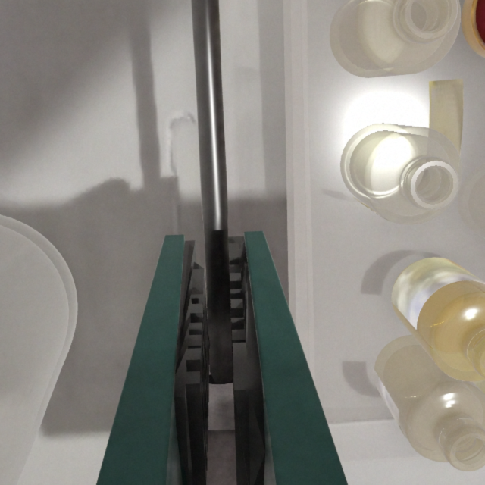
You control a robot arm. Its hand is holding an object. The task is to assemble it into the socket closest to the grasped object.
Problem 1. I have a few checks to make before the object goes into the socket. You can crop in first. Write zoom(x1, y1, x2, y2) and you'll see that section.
zoom(120, 250, 330, 460)
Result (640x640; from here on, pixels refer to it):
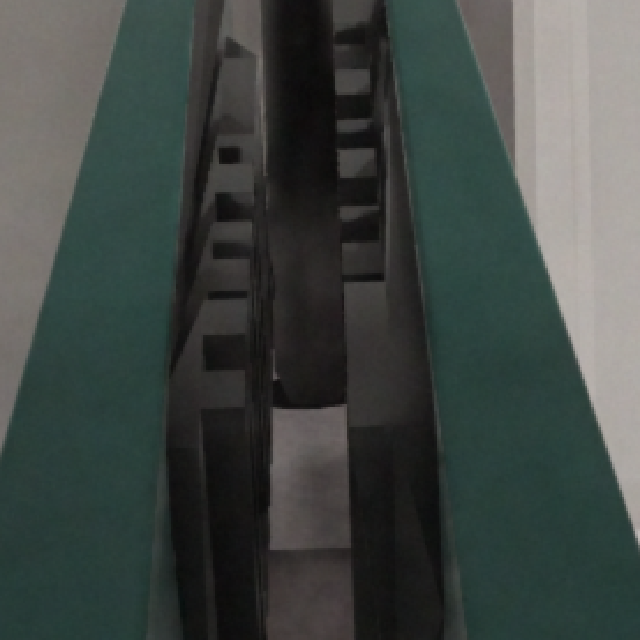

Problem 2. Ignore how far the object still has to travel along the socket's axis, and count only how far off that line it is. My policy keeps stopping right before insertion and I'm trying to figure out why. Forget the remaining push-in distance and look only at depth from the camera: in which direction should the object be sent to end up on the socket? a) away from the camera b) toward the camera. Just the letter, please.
a

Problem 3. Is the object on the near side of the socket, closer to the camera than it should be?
Yes

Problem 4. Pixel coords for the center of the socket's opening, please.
[317, 389]

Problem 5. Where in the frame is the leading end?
[315, 401]

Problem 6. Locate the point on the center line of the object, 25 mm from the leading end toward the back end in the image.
[301, 90]

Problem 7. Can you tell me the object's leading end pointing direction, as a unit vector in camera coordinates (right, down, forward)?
[0.03, 0.96, 0.27]

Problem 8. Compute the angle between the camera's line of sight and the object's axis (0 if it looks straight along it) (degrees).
61°

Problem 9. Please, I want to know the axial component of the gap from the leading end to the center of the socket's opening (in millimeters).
2.4 mm

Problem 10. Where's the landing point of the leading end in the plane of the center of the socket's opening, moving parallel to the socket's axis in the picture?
[317, 429]

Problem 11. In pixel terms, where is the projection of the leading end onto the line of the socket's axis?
[316, 362]

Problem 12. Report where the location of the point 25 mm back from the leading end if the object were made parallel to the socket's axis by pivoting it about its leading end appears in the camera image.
[300, 88]
